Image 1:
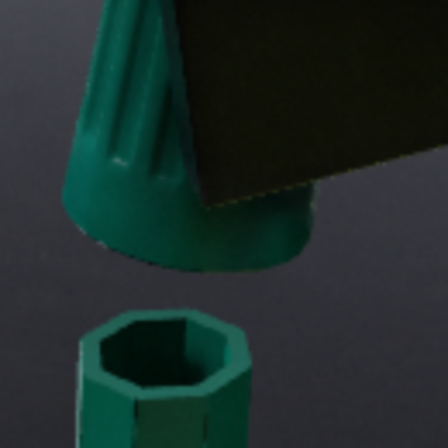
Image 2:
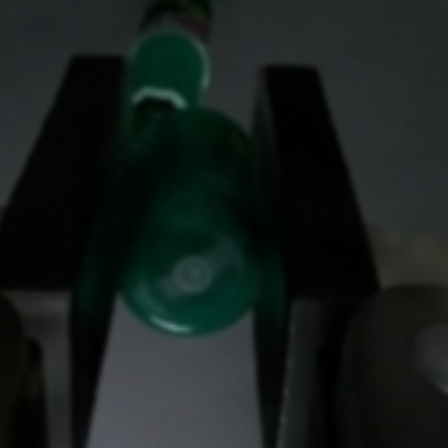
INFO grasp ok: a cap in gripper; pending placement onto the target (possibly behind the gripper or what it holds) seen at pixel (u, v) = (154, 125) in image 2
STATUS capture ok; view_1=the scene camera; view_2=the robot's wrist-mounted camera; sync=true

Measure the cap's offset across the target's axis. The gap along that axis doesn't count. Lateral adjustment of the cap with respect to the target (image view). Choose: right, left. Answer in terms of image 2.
Left
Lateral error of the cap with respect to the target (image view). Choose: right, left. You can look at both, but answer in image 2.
Right
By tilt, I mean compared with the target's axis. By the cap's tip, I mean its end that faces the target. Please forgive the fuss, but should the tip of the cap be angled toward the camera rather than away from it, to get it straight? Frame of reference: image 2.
Yes
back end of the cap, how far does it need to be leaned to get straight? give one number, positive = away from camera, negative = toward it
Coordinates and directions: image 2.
+8°
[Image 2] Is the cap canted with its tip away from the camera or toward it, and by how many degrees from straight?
Tip away from the camera, 8°
